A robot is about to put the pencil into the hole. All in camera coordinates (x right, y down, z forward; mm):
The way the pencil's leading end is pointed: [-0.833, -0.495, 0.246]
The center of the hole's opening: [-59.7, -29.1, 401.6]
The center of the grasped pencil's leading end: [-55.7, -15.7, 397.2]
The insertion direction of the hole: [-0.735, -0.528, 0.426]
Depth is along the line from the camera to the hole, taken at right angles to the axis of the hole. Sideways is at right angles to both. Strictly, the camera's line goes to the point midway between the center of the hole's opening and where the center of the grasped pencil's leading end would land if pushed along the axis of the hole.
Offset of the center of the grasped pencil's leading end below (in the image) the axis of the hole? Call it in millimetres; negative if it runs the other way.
+8.5

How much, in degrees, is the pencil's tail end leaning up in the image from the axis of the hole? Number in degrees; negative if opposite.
+5

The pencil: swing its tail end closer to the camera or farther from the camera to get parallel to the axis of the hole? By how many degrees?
11° closer
